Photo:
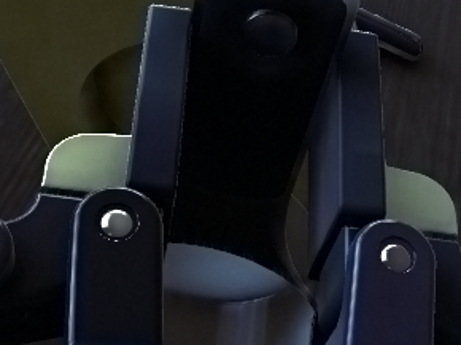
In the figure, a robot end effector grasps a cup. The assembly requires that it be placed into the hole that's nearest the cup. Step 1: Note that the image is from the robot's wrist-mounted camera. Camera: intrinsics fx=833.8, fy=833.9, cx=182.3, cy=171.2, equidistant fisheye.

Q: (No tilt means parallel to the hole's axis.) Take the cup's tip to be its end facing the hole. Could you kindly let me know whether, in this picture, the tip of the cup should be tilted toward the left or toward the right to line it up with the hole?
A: The tip should be tilted toward the right.
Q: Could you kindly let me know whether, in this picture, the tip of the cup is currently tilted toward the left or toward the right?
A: The tip is tilted toward the left.
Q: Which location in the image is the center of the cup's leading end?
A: (206, 233)
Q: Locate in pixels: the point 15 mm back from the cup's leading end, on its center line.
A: (197, 281)
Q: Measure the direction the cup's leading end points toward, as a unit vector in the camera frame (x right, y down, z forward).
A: [0.17, -0.73, 0.67]
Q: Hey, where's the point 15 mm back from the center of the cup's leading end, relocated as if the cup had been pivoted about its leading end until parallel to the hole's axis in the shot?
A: (194, 280)
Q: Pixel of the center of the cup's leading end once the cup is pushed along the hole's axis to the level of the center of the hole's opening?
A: (229, 141)
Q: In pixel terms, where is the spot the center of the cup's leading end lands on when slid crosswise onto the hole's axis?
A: (158, 221)
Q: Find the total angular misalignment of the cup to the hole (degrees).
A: 3
